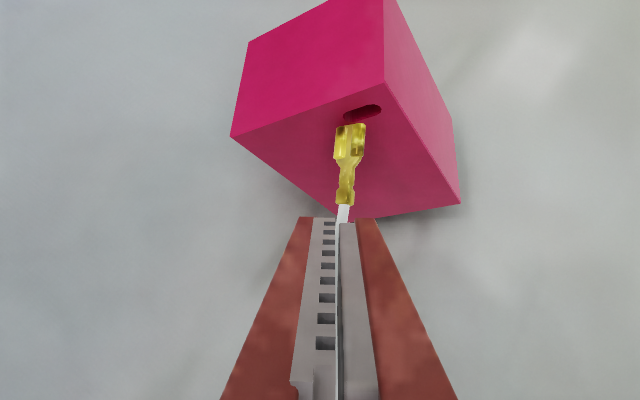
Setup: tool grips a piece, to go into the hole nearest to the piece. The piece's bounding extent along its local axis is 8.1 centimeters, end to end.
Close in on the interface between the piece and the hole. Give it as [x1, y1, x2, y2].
[250, 50, 450, 250]
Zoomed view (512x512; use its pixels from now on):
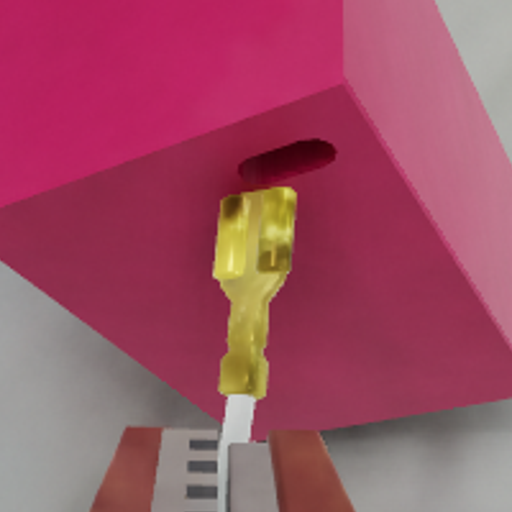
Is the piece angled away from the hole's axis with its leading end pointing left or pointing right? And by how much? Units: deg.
right, 0.7 deg
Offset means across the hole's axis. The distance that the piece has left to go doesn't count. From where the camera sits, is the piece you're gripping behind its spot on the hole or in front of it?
Behind
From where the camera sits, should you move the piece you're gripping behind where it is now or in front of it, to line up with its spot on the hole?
In front
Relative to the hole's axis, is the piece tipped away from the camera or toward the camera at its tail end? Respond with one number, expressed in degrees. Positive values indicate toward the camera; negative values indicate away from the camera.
-11.9
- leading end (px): x=258, y=190
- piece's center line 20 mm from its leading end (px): x=248, y=415
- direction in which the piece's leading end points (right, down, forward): [0.06, -0.97, 0.24]
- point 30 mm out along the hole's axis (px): x=279, y=505
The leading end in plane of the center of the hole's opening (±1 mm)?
yes
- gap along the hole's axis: 0.4 mm
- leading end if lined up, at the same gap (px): x=286, y=166
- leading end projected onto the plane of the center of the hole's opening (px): x=258, y=186
